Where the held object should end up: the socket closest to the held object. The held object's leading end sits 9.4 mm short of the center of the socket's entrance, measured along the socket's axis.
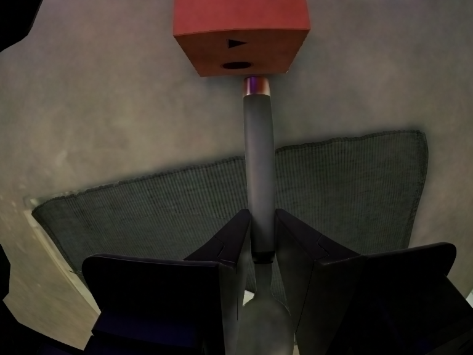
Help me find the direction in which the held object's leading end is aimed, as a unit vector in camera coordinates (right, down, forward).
[-0.02, -0.98, 0.21]
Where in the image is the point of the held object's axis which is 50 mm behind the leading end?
(260, 166)
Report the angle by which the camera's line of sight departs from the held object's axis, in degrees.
55°
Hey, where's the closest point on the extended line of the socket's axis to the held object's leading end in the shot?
(237, 81)
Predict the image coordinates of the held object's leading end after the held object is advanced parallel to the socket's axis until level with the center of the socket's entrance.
(254, 64)
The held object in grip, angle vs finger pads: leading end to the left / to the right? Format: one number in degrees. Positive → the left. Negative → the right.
1
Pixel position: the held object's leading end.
(255, 80)
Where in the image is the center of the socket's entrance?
(236, 65)
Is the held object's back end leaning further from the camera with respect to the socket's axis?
no
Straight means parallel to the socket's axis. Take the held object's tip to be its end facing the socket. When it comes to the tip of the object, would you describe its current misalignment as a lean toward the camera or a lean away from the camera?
Away
